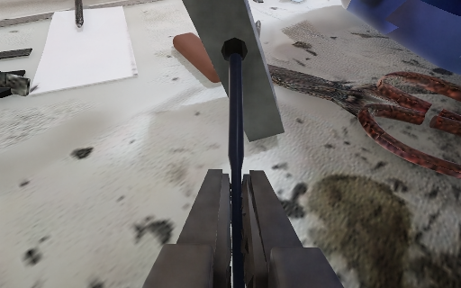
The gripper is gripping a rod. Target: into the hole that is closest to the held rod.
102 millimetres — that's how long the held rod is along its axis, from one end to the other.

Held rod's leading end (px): (235, 58)
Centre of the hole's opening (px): (234, 51)
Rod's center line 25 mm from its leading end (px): (236, 104)
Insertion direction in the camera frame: [-0.01, -0.72, 0.70]
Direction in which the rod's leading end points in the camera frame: [0.00, -0.85, 0.52]
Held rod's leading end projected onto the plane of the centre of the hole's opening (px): (235, 52)
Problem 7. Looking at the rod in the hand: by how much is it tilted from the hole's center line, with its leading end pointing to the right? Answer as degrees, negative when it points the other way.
1
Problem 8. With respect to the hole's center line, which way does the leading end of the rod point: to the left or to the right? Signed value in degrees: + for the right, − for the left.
1
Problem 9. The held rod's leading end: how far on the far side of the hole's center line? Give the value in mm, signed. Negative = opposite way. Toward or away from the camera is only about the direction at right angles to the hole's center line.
0.5
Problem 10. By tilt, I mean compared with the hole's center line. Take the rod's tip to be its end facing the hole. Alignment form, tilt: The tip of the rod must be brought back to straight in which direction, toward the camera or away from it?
The tip must be brought back 13° away from the camera.
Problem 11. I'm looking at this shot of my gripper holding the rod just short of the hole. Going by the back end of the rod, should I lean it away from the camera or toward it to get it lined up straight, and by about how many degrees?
Toward the camera, 13°
